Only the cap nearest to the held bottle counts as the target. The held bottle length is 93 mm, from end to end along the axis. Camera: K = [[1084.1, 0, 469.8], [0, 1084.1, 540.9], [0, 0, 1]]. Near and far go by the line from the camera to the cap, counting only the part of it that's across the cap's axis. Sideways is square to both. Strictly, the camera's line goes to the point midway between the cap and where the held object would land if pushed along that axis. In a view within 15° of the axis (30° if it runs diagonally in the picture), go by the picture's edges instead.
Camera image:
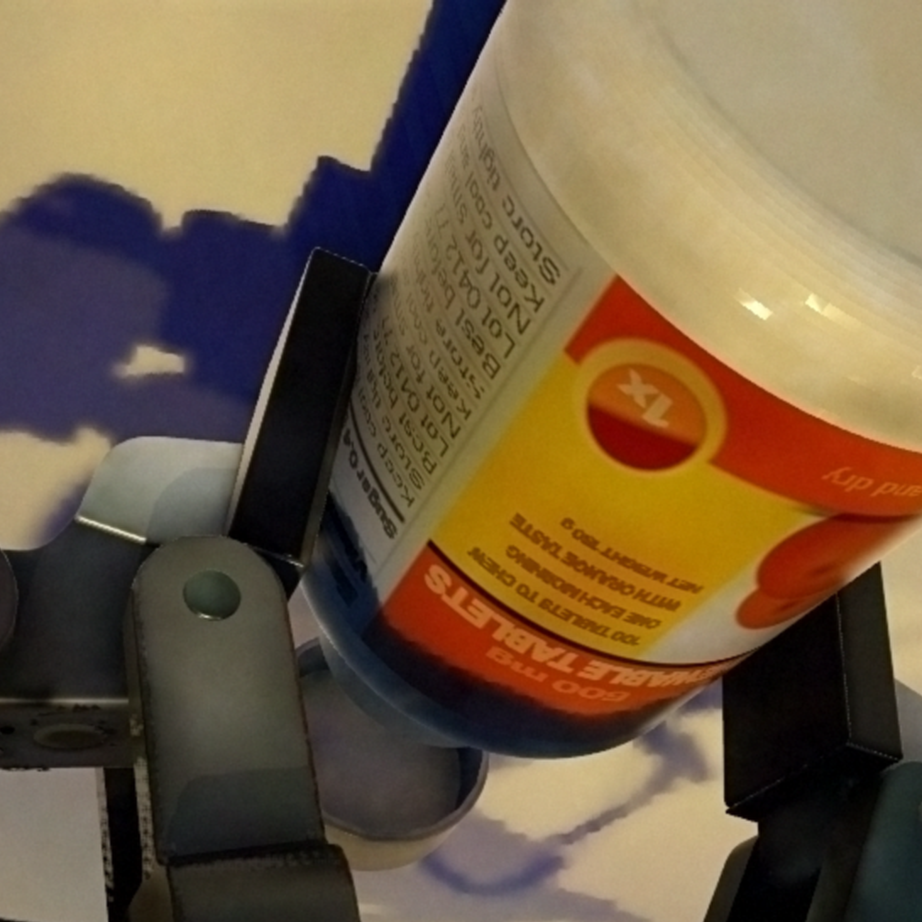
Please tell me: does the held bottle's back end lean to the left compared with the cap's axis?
no
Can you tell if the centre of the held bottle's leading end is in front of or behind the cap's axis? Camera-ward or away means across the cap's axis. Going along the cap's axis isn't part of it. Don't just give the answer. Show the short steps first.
Leading end at [436, 630], cap at [379, 728]
Gap along the axis ≈ 33.6 mm
Pushed straight in, it lands at [364, 746]
Its miss has a component of 23.1 px toward the viewer
Scale that way ≈ 5.14 px/mm
Offset = 23.1 / 5.14 = 4.5 mm
Answer: in front
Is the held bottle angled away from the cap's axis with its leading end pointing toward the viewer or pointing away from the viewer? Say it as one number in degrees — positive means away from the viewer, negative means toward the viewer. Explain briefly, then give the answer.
Leading end at [436, 630]
50 mm back along its center line: [611, 417]
If it were straight, that would be at [594, 372]
The difference has a component of 26.2 px toward the viewer
At about 5.33 px/mm, that's 26.2 / 5.33 = 4.9 mm
Its back end leans asin(4.9 / 50) = 6° that way, so its leading end points away from the viewer
Answer: 6
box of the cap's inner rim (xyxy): [269, 635, 481, 833]
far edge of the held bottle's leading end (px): [486, 550]
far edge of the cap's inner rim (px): [425, 654]
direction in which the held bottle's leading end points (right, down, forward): [-0.39, 0.51, 0.76]
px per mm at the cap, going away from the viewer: 5.1
